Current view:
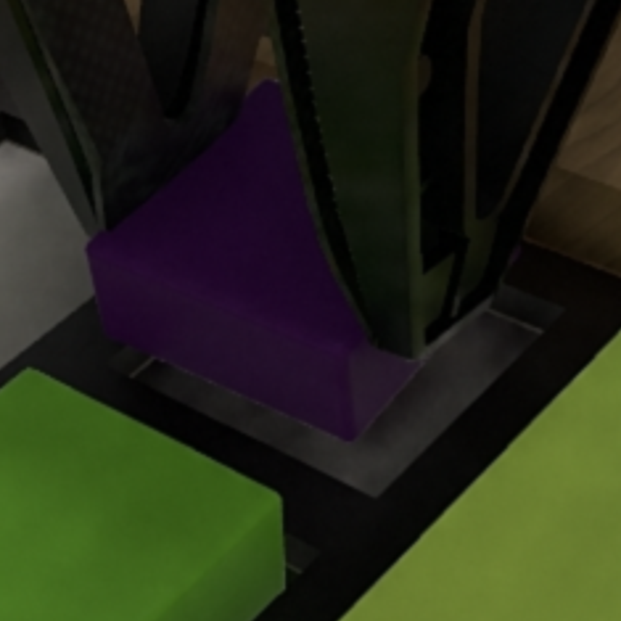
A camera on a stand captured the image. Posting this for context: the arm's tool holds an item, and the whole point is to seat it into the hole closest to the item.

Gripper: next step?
Swing the item's rear end 4° to the right and 4° further from the camera, pivoting on its lower end. Move the item 0.2 cm to the right and 0.2 cm nearer to the camera. Then guide it straight in.
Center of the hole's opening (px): (335, 336)
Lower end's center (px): (311, 296)
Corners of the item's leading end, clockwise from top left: (101, 337), (277, 166), (523, 255), (352, 449)
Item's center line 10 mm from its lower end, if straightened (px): (308, 205)
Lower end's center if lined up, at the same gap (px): (334, 310)
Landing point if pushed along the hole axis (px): (312, 322)
